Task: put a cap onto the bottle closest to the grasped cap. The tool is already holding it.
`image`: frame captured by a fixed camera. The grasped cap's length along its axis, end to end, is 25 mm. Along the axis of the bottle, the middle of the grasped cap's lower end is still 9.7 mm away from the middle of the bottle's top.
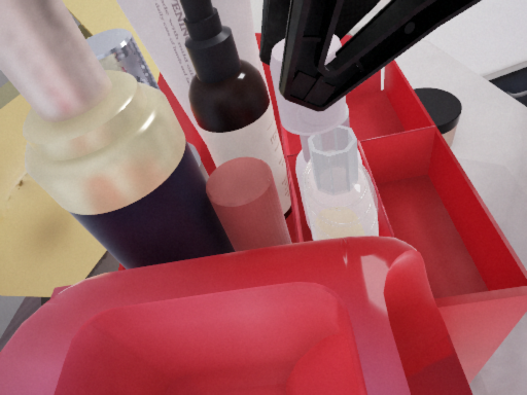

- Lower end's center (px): (312, 115)
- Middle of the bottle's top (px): (331, 139)
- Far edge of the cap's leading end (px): (311, 98)
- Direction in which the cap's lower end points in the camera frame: [0.19, 0.68, 0.71]
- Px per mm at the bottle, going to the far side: 1.9
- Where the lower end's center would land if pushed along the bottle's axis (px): (316, 138)

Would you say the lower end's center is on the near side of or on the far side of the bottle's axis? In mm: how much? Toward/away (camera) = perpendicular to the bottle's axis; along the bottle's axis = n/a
Far side, 1.7 mm

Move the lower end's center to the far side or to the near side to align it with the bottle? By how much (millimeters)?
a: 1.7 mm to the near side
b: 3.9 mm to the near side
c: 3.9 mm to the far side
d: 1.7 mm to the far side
a

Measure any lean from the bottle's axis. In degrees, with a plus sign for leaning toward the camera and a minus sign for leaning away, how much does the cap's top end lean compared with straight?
-2.2°

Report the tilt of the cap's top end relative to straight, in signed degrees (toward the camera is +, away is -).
-2.2°
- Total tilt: 2.7°
